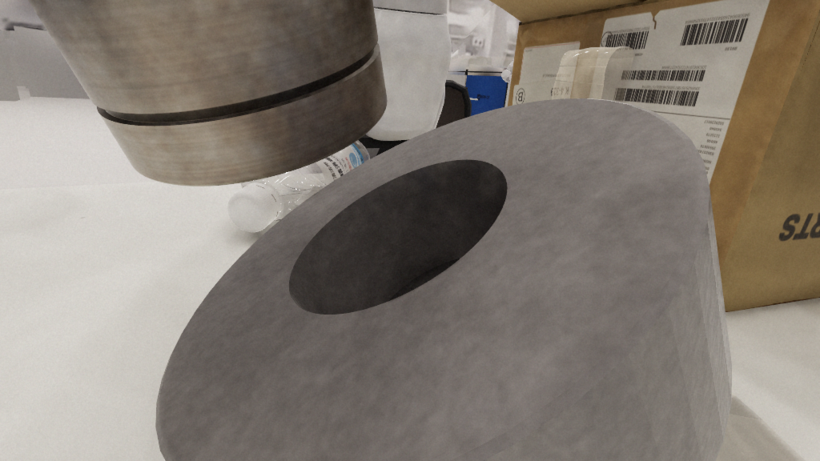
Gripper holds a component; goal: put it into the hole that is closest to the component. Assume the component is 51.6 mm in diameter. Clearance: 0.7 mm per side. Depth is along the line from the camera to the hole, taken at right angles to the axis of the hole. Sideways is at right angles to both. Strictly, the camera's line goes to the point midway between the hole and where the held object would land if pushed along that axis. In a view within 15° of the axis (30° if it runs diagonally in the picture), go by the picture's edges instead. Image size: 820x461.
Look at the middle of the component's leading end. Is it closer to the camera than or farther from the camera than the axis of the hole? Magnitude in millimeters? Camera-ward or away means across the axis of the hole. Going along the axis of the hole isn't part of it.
10.4 mm farther
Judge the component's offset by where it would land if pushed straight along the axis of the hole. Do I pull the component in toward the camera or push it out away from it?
Pull it in toward the camera, 10.4 mm.
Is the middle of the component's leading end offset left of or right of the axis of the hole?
left
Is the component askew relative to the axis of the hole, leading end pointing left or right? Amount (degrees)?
15° left
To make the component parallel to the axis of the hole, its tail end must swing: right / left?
left
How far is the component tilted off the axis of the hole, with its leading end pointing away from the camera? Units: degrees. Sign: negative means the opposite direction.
16
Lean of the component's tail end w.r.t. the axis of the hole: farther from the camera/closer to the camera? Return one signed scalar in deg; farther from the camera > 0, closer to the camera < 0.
-16
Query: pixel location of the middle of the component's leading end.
[265, 119]
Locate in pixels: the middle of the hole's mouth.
[391, 224]
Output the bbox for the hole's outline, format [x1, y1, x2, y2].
[288, 160, 507, 314]
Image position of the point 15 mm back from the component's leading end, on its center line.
[238, 43]
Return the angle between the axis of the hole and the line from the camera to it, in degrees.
65
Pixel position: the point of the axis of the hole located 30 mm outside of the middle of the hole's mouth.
[319, 101]
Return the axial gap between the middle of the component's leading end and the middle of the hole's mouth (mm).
31.2
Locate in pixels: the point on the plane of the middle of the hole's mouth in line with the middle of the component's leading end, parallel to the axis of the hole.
[342, 234]
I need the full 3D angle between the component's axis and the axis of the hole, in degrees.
22
